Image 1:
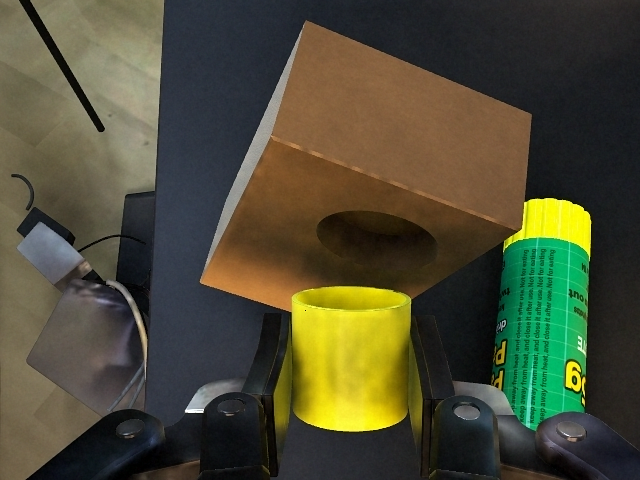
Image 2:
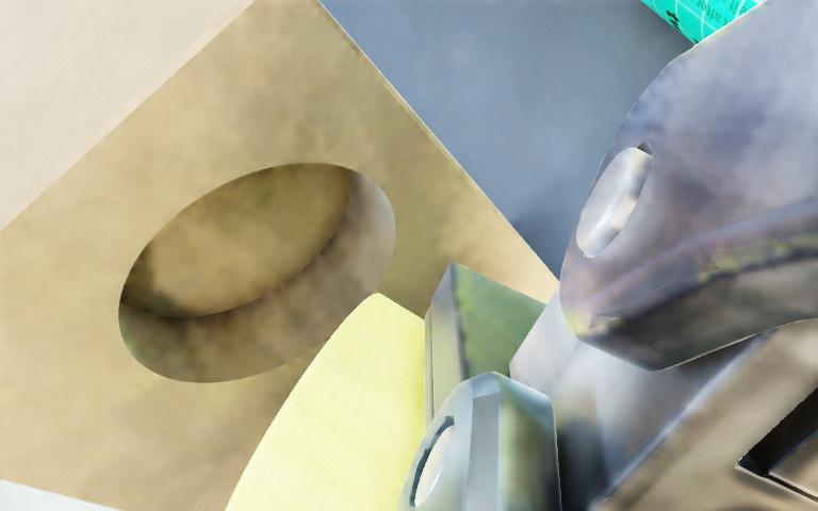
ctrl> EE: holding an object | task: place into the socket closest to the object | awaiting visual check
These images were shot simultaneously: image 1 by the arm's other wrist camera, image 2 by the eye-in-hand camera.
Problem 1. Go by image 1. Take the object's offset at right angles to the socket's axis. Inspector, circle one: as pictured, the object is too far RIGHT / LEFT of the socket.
Left
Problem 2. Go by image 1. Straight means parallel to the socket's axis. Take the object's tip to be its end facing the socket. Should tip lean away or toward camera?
away
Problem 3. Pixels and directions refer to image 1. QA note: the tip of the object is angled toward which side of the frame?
Left
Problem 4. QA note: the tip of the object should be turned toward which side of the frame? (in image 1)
Right
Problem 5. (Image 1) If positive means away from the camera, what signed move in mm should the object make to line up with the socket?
+1.5 mm
